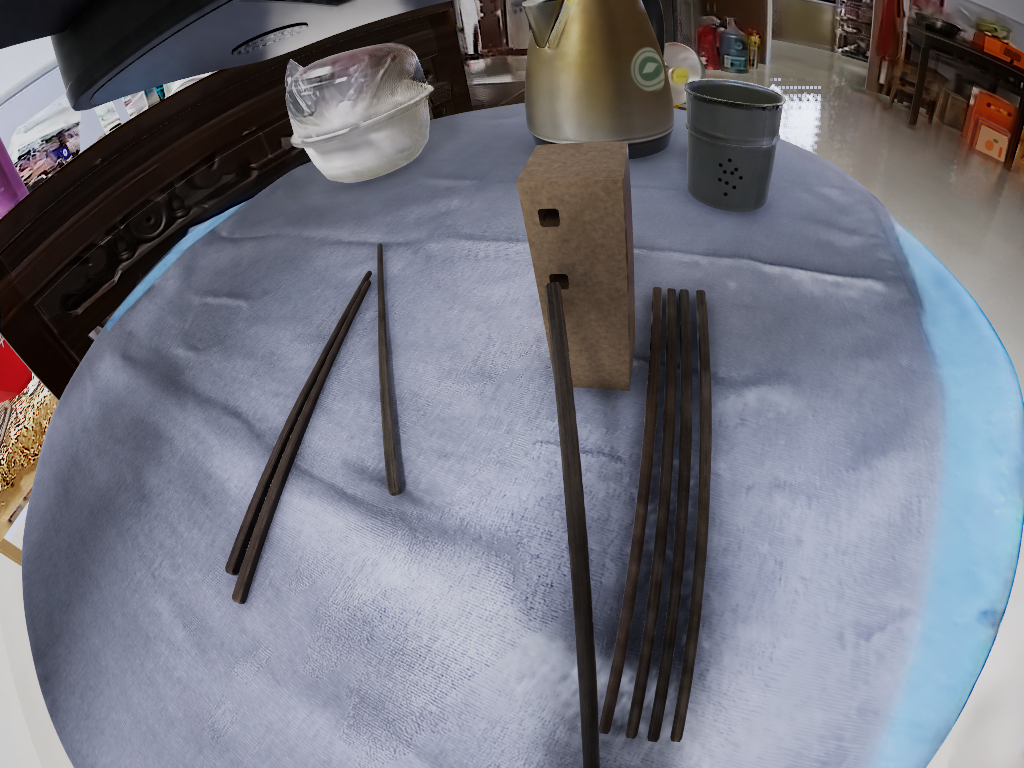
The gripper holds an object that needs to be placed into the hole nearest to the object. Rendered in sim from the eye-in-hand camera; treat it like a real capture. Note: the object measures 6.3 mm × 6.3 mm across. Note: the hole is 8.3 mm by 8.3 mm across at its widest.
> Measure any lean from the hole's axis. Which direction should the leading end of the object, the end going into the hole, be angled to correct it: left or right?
right
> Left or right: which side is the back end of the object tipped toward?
Right
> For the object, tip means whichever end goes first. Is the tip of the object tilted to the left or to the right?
The tip is tilted to the left.
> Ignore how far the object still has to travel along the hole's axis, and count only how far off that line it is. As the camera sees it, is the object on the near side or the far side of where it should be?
the near side
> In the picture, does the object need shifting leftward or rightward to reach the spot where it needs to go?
It needs shifting rightward.
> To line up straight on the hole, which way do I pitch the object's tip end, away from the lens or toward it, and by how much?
Away from the lens, 10°
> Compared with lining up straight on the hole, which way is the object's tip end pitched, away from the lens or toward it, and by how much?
Toward the lens, 10°
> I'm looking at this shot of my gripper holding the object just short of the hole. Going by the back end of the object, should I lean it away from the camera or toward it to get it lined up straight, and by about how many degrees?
Toward the camera, 10°
